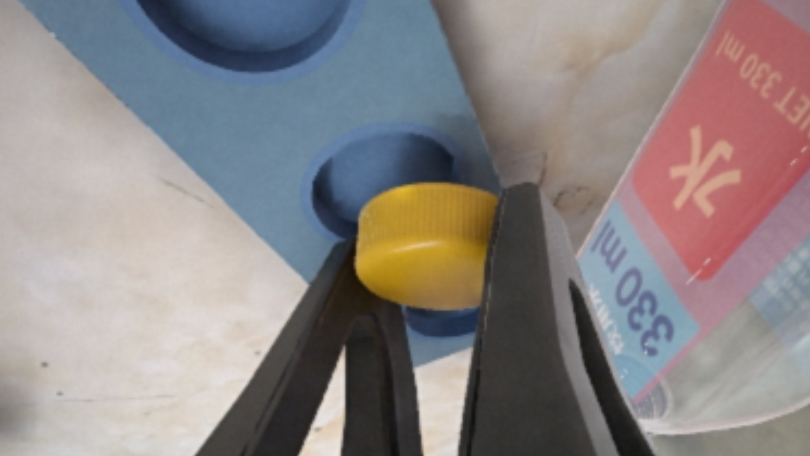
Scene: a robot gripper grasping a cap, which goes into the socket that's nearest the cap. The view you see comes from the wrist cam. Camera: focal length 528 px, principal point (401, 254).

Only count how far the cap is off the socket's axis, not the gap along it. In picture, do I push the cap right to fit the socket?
No
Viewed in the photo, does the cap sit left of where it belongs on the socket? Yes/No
No
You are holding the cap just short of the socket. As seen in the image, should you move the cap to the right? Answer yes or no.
No
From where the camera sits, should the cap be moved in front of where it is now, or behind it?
behind
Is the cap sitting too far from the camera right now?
No
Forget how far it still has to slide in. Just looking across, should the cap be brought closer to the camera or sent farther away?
farther away
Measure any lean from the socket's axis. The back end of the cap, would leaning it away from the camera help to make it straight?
No
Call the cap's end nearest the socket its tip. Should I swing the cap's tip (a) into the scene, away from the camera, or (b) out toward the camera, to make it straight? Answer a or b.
a
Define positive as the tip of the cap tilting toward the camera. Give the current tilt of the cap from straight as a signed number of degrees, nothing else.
12
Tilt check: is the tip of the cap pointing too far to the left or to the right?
right
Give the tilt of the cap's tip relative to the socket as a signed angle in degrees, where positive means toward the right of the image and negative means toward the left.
+17°
